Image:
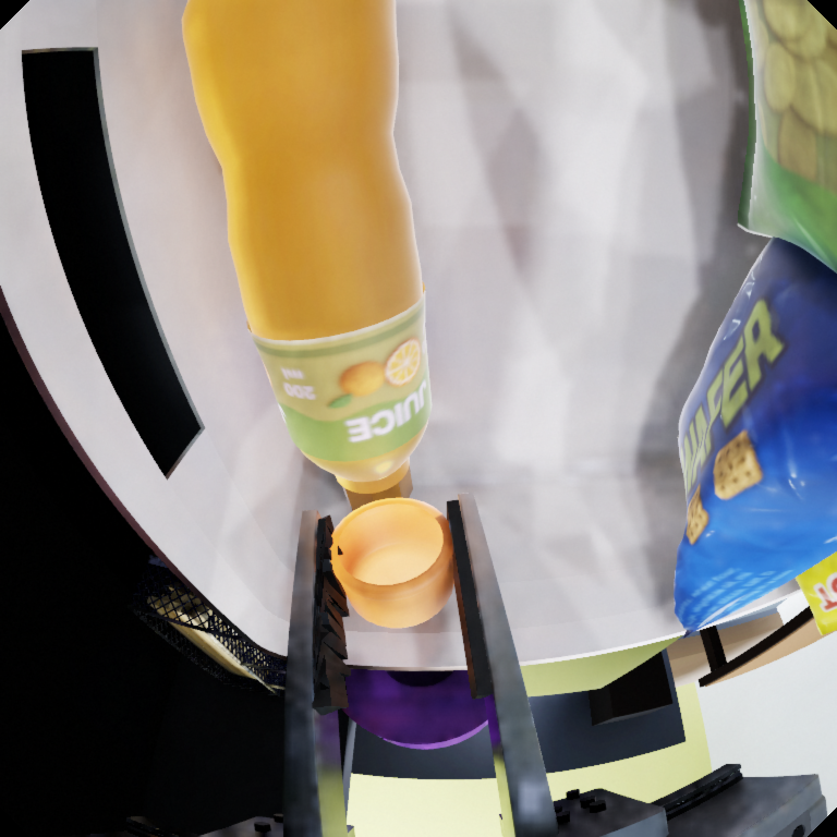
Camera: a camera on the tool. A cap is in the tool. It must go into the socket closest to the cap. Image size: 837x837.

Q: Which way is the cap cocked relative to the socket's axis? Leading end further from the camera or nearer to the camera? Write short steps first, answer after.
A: If it were straight, the cap would be seen about 28° from end-on
It's seen about 35° from end-on
Its back end leans 35 - 28 = 7° further from the camera, so its leading end points nearer to the camera
Final answer: Nearer
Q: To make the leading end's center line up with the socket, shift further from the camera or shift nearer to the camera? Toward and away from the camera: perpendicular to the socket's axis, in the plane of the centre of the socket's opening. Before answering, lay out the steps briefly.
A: Leading end at [400, 584], socket at [419, 648]
Gap along the axis ≈ 53.4 mm
Pushed straight in, it lands at [416, 644]
Its miss has a component of 5.2 px further from the camera
Scale that way ≈ 2.32 px/mm
Offset = 5.2 / 2.32 = 2.2 mm
Final answer: Nearer
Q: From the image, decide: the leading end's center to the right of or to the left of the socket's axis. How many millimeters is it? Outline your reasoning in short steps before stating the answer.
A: Leading end at [400, 584], socket at [419, 648]
Gap along the axis ≈ 53.4 mm
Pushed straight in, it lands at [416, 644]
Its miss has a component of 1.7 px to the left
Scale that way ≈ 2.57 px/mm
Offset = 1.7 / 2.57 = 0.7 mm
Final answer: Left, 0.7 mm
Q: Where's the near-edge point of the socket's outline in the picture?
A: [430, 685]
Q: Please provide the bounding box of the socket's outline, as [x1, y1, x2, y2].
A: [379, 612, 461, 687]
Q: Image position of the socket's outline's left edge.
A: [379, 657]
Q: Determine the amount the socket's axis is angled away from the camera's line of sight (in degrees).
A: 19°
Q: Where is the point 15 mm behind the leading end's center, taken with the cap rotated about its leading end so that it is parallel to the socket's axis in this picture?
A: [393, 556]
